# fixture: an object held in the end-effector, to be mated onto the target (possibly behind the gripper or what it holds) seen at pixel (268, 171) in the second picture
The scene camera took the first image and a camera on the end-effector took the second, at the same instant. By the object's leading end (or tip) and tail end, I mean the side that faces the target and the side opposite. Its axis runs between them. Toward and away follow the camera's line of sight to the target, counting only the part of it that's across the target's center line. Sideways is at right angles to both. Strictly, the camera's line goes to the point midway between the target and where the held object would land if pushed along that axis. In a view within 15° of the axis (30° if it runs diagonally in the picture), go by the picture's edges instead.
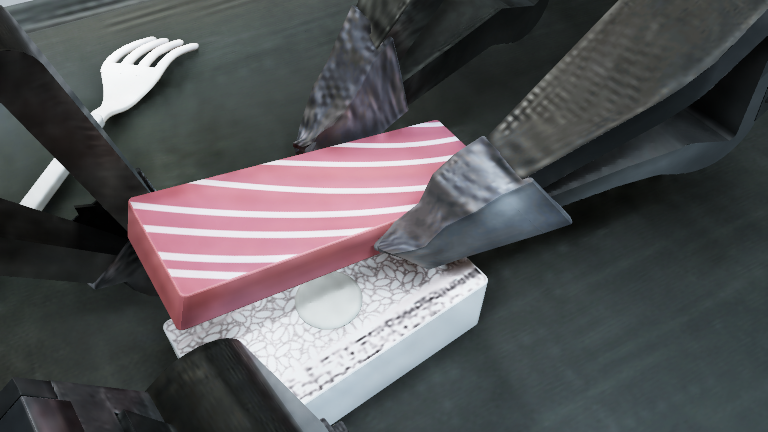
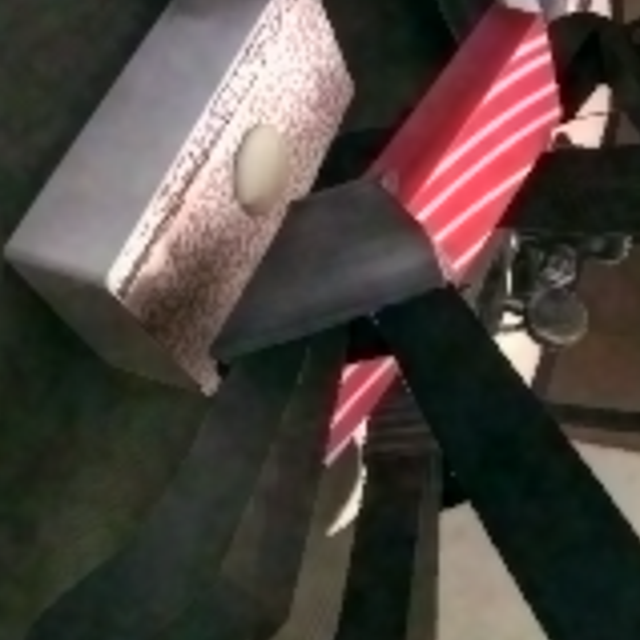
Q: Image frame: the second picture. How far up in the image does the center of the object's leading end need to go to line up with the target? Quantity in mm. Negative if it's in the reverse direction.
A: 4.3
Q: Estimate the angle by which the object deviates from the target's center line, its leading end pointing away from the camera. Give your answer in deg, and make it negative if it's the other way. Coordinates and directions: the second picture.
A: 9.4
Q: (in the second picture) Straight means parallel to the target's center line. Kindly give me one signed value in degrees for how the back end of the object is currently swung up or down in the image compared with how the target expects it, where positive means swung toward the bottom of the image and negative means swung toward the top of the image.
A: +10.5°
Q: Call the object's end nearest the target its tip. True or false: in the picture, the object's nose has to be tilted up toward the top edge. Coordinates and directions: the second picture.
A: False
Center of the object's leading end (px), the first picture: [325, 222]
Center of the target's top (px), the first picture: [328, 296]
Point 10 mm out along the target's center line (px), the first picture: [326, 272]
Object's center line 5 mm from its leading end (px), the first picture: [329, 205]
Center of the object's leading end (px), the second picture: [392, 214]
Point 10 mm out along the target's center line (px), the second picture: [322, 178]
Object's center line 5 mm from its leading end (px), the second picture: [419, 224]
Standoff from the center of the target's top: 22.0 mm
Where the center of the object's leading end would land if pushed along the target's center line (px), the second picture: [268, 197]
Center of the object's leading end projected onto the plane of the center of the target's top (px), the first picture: [330, 280]
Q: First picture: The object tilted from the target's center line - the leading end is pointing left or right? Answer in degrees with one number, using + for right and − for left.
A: -13.1
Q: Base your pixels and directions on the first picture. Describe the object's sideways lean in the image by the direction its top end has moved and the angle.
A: Right, 13.1°
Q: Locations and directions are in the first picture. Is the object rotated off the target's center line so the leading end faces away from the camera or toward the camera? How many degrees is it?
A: 5.2° toward
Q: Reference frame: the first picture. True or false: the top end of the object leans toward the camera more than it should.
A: False
